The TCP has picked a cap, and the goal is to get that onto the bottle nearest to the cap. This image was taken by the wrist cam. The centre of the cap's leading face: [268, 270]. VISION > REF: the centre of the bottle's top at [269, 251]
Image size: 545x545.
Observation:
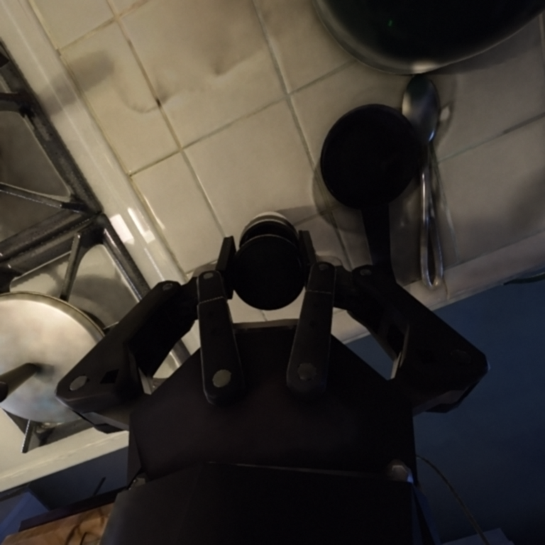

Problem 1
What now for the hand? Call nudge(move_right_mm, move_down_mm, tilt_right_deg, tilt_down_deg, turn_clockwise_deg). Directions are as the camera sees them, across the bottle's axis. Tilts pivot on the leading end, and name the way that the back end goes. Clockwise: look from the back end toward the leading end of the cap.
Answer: nudge(0.4, -10.4, 1, 4, 0)
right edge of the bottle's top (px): [300, 251]
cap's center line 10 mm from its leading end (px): [268, 273]
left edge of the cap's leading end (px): [233, 269]
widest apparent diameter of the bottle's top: 62 px
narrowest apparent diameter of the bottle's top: 60 px
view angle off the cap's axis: 11.4°
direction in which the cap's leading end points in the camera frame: [0.01, -0.21, 0.98]
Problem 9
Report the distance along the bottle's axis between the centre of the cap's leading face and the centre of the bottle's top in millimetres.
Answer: Can't tell exactly when looking along the axis: about 0 to 14 mm. A look from the side would help.
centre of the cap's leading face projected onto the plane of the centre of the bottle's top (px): [268, 267]
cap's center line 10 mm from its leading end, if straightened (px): [268, 274]
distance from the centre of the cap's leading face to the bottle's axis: 10.4 mm
